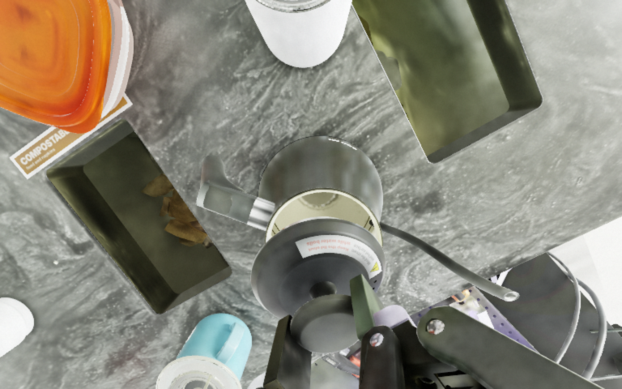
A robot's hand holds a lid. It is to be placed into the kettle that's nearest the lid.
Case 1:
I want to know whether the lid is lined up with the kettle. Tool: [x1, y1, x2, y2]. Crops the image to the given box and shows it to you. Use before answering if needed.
[190, 119, 460, 389]
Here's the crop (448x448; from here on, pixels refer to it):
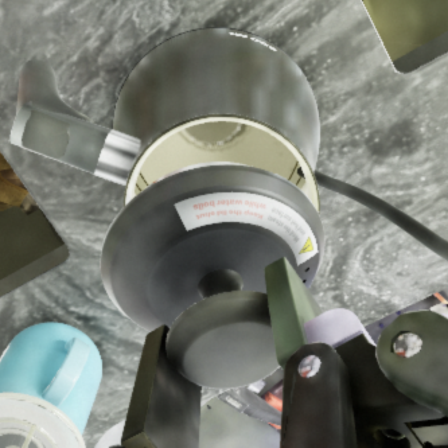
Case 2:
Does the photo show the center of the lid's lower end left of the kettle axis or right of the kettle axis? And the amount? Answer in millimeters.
Left, 4.7 mm
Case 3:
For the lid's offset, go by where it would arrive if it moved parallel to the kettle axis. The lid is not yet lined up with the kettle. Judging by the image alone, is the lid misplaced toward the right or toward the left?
Toward the left
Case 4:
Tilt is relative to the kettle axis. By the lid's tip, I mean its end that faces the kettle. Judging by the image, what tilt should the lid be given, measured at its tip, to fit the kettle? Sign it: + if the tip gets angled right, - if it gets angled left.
8°
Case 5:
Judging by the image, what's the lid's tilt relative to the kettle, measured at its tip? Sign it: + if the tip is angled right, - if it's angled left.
-8°
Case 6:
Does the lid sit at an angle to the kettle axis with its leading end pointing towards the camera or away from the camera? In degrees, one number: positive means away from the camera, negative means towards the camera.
-16
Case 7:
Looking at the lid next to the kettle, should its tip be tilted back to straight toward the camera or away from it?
Its tip should be tilted back away from the camera.
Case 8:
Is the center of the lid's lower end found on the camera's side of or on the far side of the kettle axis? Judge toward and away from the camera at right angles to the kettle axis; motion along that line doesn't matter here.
Far side
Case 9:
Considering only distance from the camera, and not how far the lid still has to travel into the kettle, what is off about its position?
It is too far from the camera
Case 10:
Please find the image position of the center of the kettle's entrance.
(221, 211)
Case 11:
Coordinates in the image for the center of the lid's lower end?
(210, 237)
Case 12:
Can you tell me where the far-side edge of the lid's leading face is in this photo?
(210, 299)
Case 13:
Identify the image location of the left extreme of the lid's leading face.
(118, 249)
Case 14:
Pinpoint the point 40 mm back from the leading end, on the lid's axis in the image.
(230, 332)
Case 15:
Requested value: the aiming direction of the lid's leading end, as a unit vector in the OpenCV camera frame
[-0.13, -0.46, 0.88]
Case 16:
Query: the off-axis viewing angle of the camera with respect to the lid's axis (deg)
44°
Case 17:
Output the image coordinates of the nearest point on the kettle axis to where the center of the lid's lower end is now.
(222, 226)
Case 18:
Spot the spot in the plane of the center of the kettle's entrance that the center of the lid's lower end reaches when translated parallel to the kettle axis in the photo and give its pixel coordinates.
(210, 221)
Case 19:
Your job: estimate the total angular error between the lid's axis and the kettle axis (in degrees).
18°
